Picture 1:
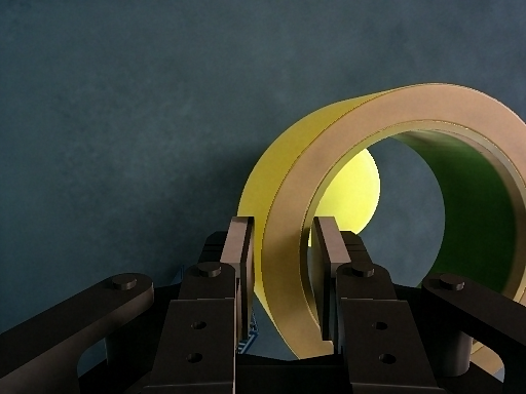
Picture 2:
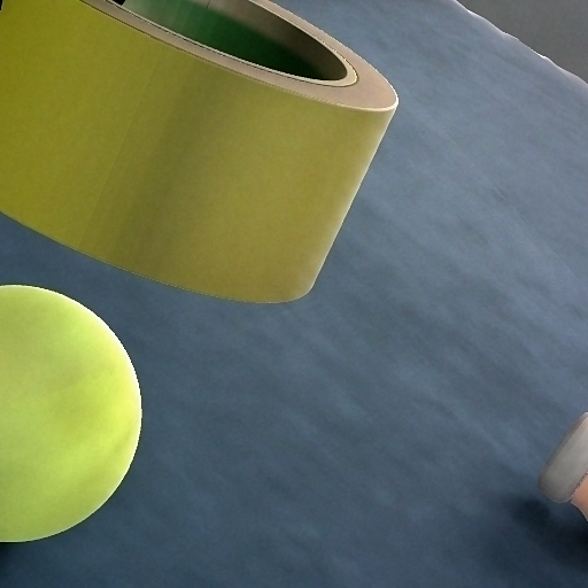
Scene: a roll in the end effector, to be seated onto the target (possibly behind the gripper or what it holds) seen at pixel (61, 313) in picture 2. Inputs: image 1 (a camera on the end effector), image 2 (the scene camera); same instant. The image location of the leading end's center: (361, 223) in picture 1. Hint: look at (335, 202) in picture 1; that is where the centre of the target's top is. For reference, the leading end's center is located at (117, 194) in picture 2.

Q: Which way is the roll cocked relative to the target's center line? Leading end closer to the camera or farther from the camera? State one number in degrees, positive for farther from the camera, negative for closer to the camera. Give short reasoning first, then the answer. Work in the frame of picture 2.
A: If it were straight, the roll would be seen about 65° from end-on
It's seen about 73° from end-on
Its rear end leans 73 - 65 = 8° farther from the camera, so its leading end points closer to the camera
Final answer: -8
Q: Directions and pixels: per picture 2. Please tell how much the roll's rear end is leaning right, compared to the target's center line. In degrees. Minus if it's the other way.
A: -3
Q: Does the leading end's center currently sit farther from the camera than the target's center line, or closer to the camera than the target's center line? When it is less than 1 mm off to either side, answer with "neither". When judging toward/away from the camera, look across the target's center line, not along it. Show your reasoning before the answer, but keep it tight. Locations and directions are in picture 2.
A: Picture 2: leading end at (117, 194), target at (61, 313)
Picture 1: leading end at (361, 223), target at (335, 202)
Let g be the gap along the axis, d the offset away from picture 2's camera, and s the offset to the right in picture 2
s ≈ -0.4 mm
In picture 2 it looks 31.4 mm out along the axis: 0.88 g + 0.48 d = 31.4
In picture 1 it looks -0.5 mm across the axis (down is positive): -0.99 d - 0.12 s = -0.5
Solving: g = 35.4 mm, d = 0.6 mm
Final answer: neither
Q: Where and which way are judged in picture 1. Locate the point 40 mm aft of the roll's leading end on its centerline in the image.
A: (409, 243)
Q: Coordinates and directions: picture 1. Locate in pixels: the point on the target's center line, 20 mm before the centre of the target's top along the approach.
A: (349, 214)
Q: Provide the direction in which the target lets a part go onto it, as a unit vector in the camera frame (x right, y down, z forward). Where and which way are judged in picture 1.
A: [-0.16, -0.25, 0.96]
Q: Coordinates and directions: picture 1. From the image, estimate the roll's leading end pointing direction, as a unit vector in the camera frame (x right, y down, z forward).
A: [-0.20, -0.11, 0.97]
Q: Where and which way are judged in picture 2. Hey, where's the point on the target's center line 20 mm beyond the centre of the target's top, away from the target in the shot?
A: (92, 248)
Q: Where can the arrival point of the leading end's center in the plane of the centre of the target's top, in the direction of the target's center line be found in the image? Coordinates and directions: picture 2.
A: (60, 311)
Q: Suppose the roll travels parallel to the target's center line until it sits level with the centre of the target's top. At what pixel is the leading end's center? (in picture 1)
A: (336, 201)
